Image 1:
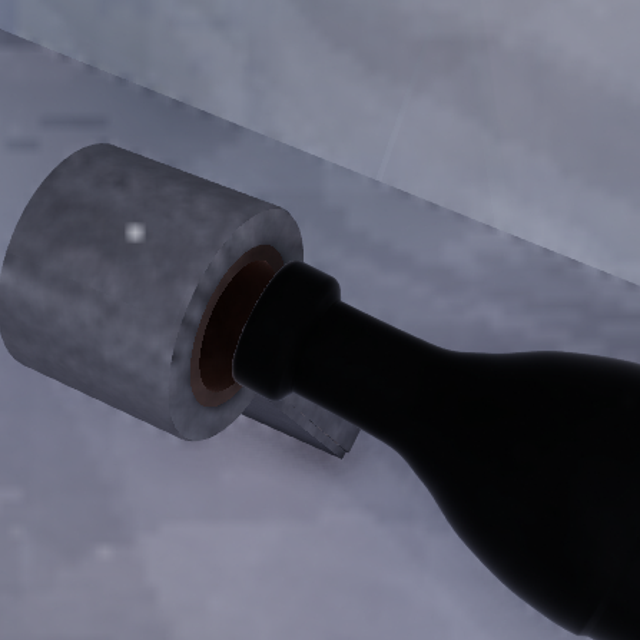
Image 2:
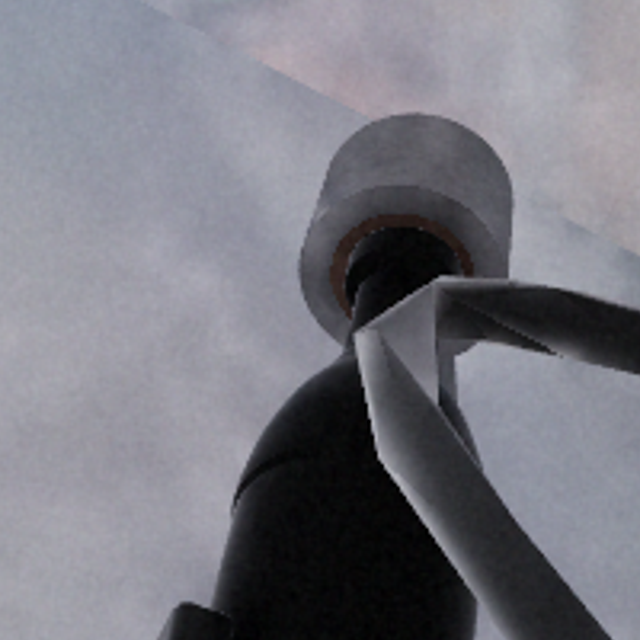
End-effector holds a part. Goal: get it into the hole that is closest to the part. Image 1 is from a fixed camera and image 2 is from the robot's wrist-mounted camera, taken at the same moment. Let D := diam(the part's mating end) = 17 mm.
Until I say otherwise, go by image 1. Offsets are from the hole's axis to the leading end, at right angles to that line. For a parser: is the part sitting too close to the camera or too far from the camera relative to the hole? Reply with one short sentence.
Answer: It is too close to the camera.
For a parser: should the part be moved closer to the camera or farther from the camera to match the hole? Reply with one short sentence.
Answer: It should be moved farther from the camera.
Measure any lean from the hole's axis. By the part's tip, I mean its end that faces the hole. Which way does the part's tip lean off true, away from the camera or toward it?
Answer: Toward
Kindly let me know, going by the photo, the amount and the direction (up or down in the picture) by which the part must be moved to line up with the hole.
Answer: Down, 2 mm
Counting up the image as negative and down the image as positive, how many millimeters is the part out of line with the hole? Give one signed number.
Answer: -2 mm
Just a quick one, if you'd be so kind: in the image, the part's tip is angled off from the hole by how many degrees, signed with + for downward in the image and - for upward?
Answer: -5°
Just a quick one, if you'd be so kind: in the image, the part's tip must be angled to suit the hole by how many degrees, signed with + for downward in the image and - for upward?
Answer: +5°
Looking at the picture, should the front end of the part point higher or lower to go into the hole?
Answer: lower
